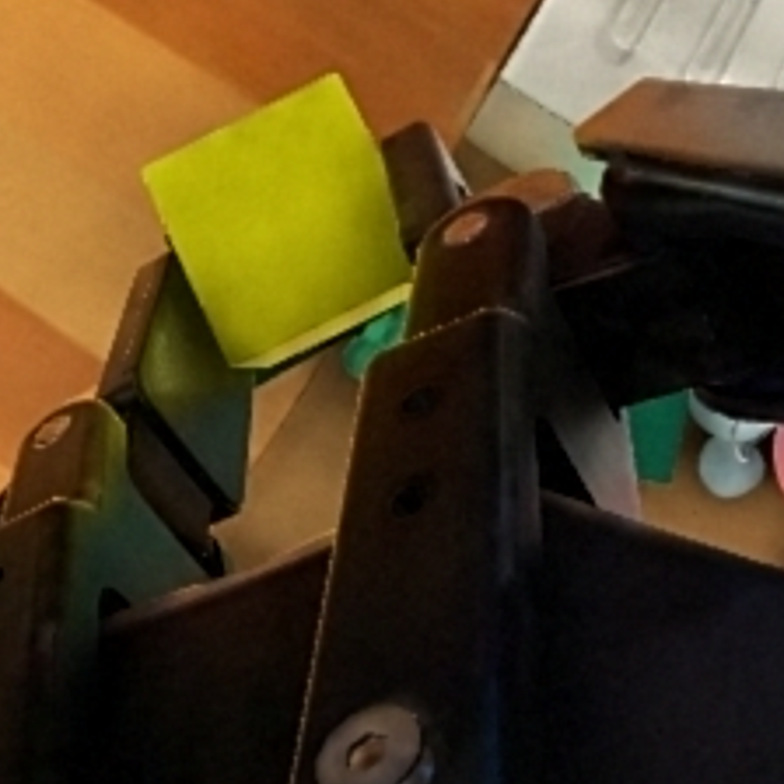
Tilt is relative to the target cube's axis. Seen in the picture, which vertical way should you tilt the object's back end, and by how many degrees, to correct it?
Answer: Down, 7°
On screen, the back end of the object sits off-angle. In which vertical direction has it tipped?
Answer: Up
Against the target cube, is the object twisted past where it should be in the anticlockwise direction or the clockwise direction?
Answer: clockwise
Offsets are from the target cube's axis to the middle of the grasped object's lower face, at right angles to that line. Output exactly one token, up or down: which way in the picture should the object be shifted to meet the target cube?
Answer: down
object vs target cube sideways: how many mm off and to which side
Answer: 4.6 mm, right
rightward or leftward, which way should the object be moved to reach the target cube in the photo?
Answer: leftward
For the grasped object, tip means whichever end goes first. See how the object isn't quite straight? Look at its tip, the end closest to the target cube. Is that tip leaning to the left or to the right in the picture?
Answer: Right
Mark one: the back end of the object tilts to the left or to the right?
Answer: left
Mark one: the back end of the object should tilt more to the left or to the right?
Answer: right
